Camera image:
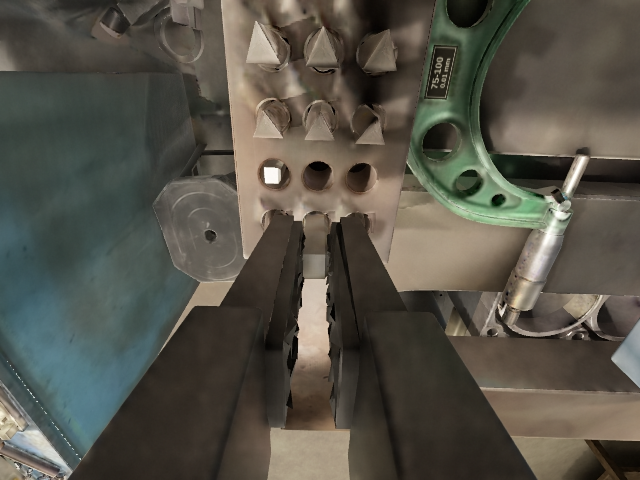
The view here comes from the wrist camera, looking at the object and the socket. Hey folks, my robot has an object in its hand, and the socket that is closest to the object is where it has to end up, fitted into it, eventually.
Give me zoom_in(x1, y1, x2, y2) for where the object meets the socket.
zoom_in(210, 130, 390, 310)
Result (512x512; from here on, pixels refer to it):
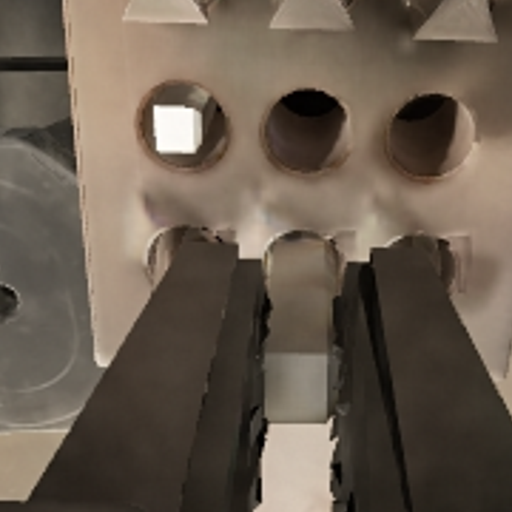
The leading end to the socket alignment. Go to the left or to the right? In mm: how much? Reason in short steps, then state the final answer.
Leading end at (304, 265), socket at (307, 133)
Gap along the axis ≈ 33.2 mm
Pushed straight in, it lands at (308, 161)
Its miss has a component of 2.3 px to the right
Scale that way ≈ 7.3 px/mm
Offset = 2.3 / 7.3 = 0.3 mm
So: left, 0.3 mm
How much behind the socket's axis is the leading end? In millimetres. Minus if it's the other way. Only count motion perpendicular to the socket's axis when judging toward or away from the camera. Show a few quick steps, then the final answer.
Leading end at (304, 265), socket at (307, 133)
Gap along the axis ≈ 33.2 mm
Pushed straight in, it lands at (308, 161)
Its miss has a component of 27.8 px away from the viewer
Scale that way ≈ 7.08 px/mm
Offset = 27.8 / 7.08 = 3.9 mm
So: +3.9
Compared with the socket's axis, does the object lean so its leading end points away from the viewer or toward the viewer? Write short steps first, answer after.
Leading end at (304, 265)
20 mm back along its center line: (301, 350)
If it were straight, that would be at (299, 368)
The difference has a component of 17.5 px toward the viewer
At about 10.23 px/mm, that's 17.5 / 10.23 = 1.7 mm
Its back end leans asin(1.7 / 20) = 5° that way, so its leading end points away from the viewer
So: away
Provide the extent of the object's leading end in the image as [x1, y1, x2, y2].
[275, 237, 333, 291]
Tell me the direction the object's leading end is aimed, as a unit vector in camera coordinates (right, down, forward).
[0.00, -0.40, 0.91]
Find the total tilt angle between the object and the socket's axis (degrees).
5°
